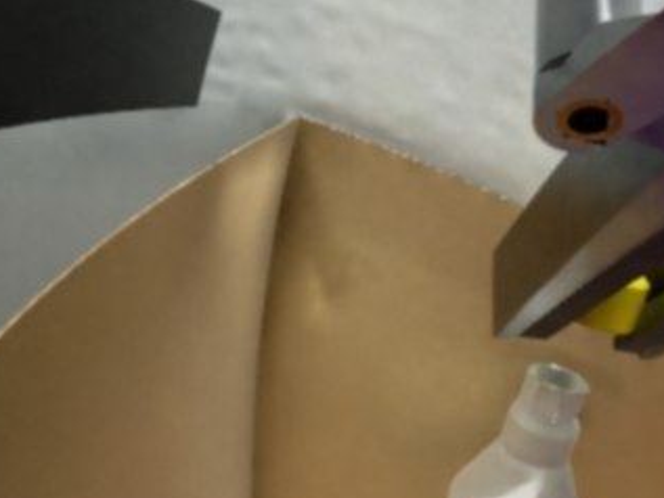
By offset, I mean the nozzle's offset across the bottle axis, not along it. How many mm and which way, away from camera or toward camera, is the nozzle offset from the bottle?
4.1 mm toward the camera.
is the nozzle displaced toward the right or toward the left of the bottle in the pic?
toward the right
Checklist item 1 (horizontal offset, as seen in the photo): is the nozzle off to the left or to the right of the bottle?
Right
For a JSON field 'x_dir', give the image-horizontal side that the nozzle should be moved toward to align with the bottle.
left
